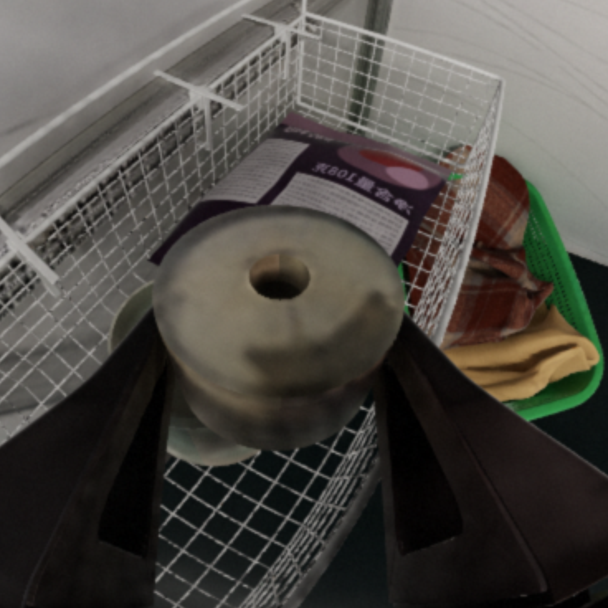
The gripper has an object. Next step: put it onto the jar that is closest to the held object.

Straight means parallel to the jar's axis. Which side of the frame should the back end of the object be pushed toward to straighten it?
Left

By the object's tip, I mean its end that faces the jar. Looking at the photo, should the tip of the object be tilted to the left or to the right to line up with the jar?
To the right.

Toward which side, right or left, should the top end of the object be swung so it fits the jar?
left

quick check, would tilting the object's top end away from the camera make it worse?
yes

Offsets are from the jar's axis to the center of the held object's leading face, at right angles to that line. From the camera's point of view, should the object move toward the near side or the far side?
Toward the far side.

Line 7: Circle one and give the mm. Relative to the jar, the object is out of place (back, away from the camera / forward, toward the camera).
Forward, toward the camera, 13 mm

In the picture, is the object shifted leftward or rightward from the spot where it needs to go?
It's shifted rightward.

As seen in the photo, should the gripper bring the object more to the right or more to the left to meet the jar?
It should bring it more to the left.

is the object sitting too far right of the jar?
yes
